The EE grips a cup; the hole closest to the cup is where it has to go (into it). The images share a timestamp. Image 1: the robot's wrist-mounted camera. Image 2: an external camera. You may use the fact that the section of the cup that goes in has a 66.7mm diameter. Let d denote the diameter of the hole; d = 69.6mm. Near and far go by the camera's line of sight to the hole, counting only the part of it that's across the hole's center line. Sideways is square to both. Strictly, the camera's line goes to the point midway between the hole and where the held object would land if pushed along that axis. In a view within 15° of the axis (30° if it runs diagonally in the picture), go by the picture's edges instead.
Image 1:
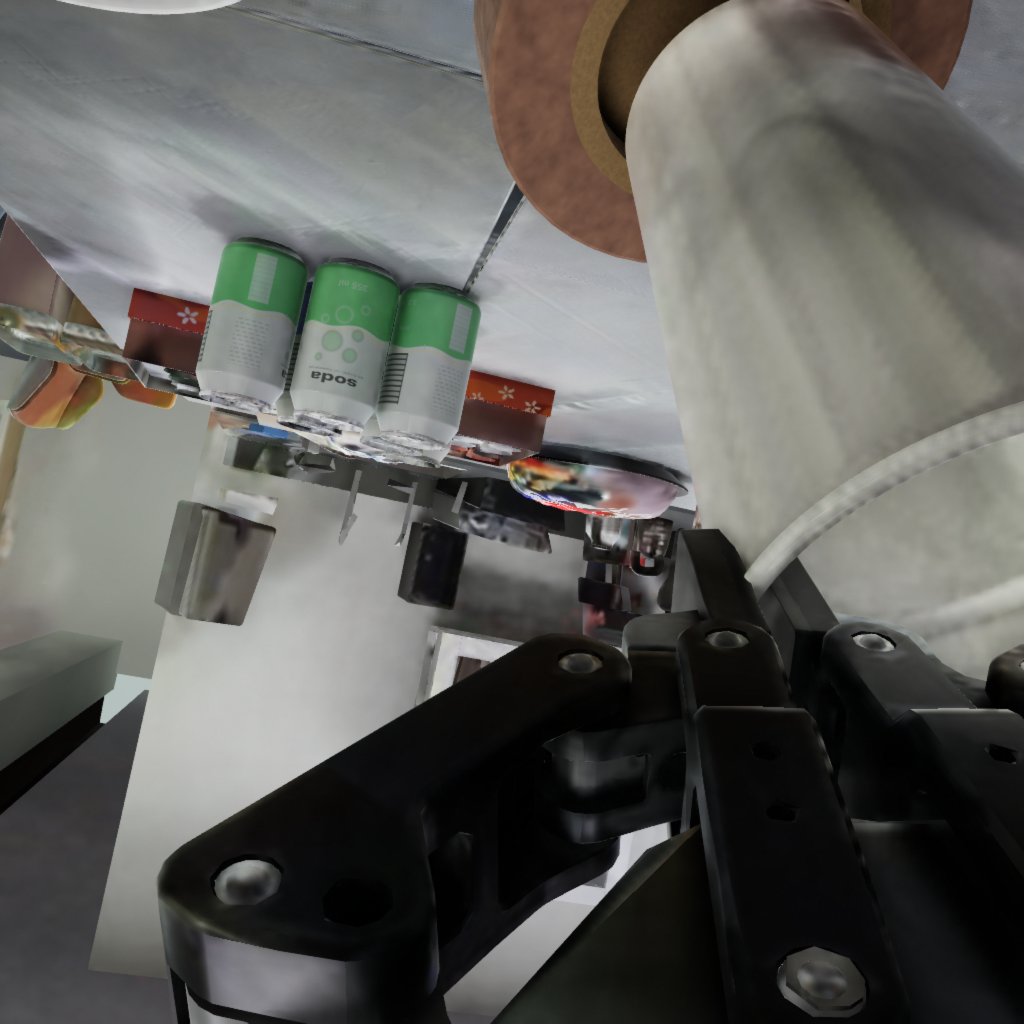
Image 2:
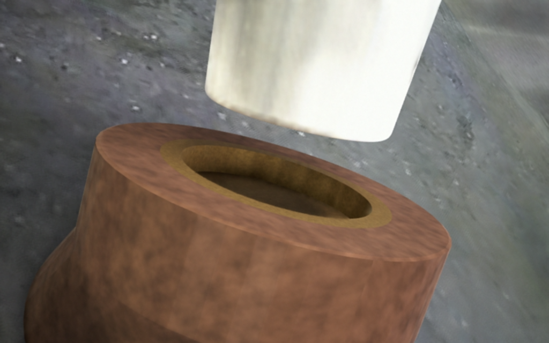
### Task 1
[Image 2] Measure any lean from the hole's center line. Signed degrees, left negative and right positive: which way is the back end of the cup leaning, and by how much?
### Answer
-3°

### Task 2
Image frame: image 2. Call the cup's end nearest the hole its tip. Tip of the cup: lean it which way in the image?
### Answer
Left
